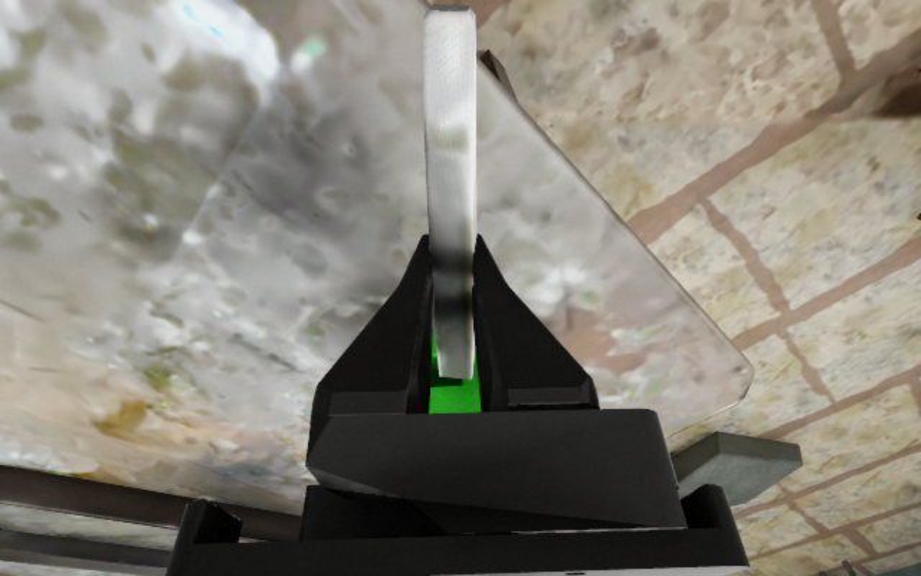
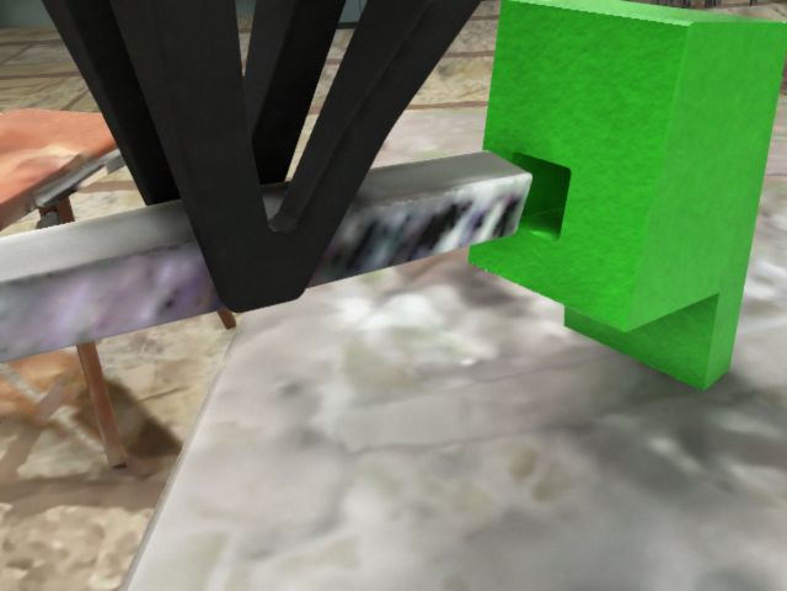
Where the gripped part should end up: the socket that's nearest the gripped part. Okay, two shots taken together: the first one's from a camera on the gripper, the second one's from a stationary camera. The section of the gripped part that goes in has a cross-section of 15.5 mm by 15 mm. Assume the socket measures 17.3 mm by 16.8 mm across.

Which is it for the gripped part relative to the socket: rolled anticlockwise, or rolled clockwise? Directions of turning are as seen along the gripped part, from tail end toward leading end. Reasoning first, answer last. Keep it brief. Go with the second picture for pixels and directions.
Across its leading end, its midline runs from [495, 221] to [511, 160]
Matched to the socket, that would run from [499, 223] to [507, 159]
So it's rolled about 9° clockwise
So: Clockwise
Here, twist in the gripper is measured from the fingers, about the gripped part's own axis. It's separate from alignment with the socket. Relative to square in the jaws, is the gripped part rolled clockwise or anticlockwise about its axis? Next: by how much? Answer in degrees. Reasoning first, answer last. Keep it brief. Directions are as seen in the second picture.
Across its leading end, its midline runs from [495, 221] to [511, 160]
Square in the fingers, that would run from [498, 223] to [508, 159]
So it's rolled about 8° clockwise
So: 8° clockwise
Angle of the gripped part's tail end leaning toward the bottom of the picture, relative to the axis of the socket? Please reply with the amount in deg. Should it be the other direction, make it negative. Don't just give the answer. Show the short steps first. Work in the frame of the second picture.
Leading end at [503, 191]
50 mm back along its center line: [330, 229]
If it were straight, that would be at [330, 225]
The difference has a component of 3.5 px toward the bottom of the picture
At about 5.29 px/mm, that's 3.5 / 5.29 = 0.7 mm
Its tail end leans asin(0.7 / 50) = 1° that way, so its leading end points toward the top of the picture
So: 1
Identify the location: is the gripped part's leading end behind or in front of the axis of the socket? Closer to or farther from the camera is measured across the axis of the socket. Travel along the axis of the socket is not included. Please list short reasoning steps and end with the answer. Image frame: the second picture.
The second picture: leading end at [503, 191], socket at [535, 196]
The first picture: leading end at [457, 364], socket at [445, 369]
Let g be the gap along the axis, d the offset away from the second picture's camera, and s the offset downward in the second picture
s ≈ -2.6 mm
In the second picture it looks 7.0 mm out along the axis: 0.63 g + 0.77 d + 0.01 s = 7.0
In the first picture it looks 5.8 mm across the axis (right is positive): 0.92 d - 0.39 s = 5.8
Solving: g = 4.8 mm, d = 5.2 mm
So: Behind
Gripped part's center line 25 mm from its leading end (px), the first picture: [456, 334]
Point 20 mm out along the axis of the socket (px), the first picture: [443, 347]
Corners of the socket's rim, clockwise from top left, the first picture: [426, 353], [462, 351], [464, 385], [427, 387]
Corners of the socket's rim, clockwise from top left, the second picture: [513, 150], [572, 168], [559, 243], [503, 222]
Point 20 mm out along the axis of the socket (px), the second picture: [476, 209]
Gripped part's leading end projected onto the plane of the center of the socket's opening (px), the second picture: [516, 189]
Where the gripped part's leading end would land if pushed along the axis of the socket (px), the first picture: [457, 369]
